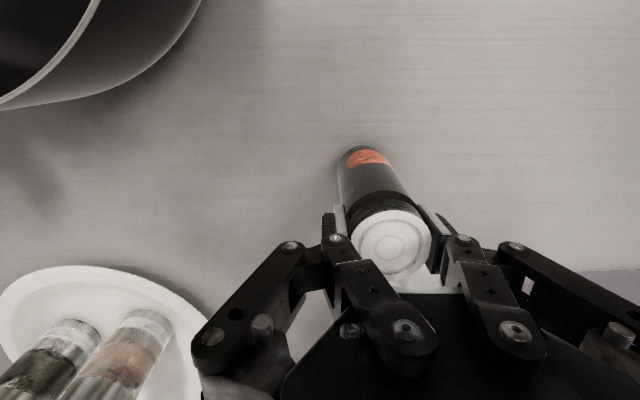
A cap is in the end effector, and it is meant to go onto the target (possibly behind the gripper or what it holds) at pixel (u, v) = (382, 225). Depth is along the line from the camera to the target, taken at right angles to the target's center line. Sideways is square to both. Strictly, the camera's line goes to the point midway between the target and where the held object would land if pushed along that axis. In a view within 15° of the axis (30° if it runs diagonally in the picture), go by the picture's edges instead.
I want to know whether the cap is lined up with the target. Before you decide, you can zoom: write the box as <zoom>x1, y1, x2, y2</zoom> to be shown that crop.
<zoom>310, 140, 470, 300</zoom>
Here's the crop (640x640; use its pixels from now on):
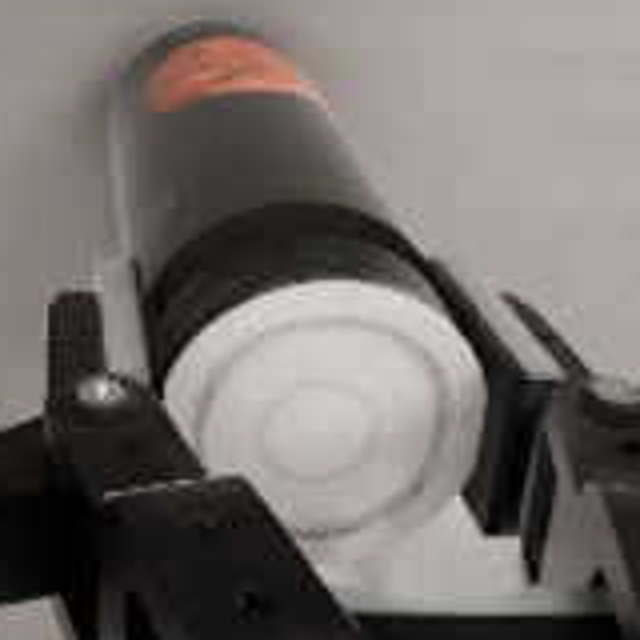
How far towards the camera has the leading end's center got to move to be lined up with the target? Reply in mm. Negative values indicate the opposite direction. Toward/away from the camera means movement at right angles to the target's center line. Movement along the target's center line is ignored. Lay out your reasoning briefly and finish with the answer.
Leading end at (297, 376), target at (288, 343)
Gap along the axis ≈ 2.5 mm
Pushed straight on, it lands at (293, 366)
Its miss has a component of 23.4 px away from the camera
Scale that way ≈ 6.56 px/mm
Offset = 23.4 / 6.56 = 3.6 mm
Final answer: +3.6
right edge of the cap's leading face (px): (450, 326)
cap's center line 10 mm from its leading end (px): (313, 420)
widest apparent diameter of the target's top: 313 px
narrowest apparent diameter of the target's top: 265 px
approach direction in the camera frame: [0.01, -0.43, 0.91]
